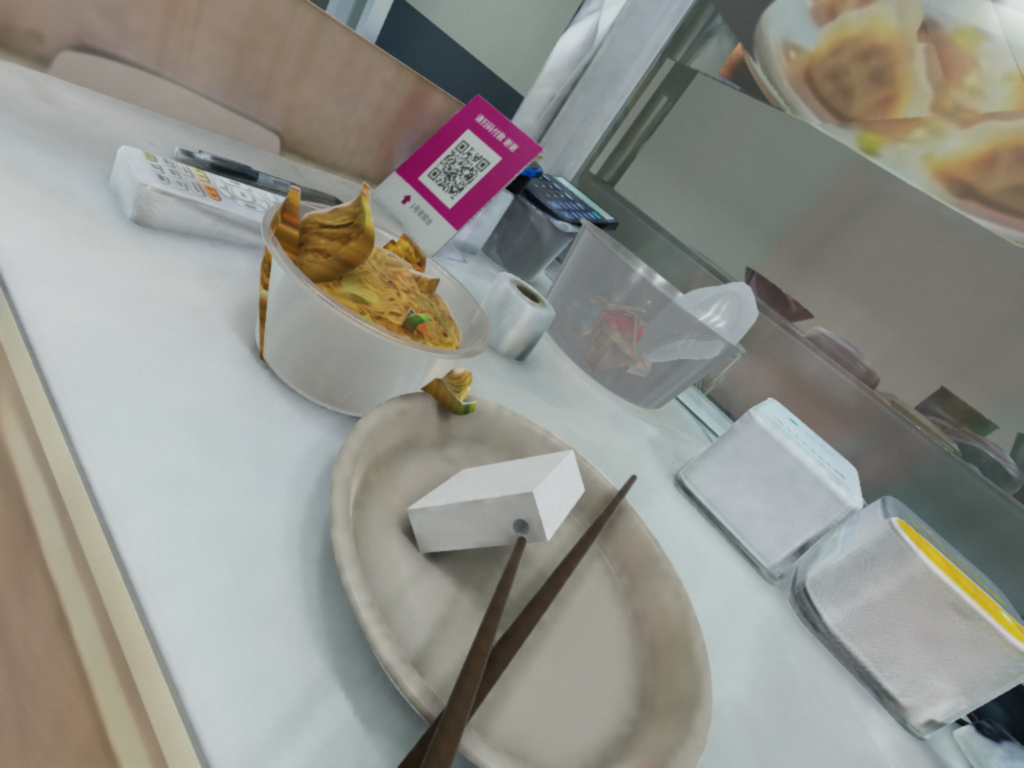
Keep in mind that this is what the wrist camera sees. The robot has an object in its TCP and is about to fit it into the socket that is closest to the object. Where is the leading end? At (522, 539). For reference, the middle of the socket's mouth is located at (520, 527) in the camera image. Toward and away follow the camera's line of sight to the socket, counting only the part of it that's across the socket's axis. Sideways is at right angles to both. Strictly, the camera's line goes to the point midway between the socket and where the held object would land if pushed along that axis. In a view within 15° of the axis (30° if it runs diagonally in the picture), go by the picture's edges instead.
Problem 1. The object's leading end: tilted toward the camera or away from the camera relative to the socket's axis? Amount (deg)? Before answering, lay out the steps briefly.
Leading end at (522, 539)
50 mm back along its center line: (489, 626)
If it were straight, that would be at (455, 620)
The difference has a component of 16.0 px toward the camera
At about 2.59 px/mm, that's 16.0 / 2.59 = 6.2 mm
Its rear end leans asin(6.2 / 50) = 7° that way, so its leading end points away from the camera
=> away, 7°
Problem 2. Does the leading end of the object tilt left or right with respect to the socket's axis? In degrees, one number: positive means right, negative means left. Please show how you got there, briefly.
Leading end at (522, 539)
50 mm back along its center line: (489, 626)
If it were straight, that would be at (455, 620)
The difference has a component of 29.9 px right
At about 3.59 px/mm, that's 29.9 / 3.59 = 8.3 mm
Its rear end leans asin(8.3 / 50) = 10° that way, so its leading end points left
=> -10
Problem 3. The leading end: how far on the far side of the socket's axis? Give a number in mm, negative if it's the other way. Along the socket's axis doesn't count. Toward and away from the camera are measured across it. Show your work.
Leading end at (522, 539), socket at (520, 527)
Gap along the axis ≈ 1.6 mm
Pushed straight in, it lands at (524, 537)
Its miss has a component of 5.1 px away from the camera
Scale that way ≈ 2.16 px/mm
Offset = 5.1 / 2.16 = 2.4 mm
=> 2.4
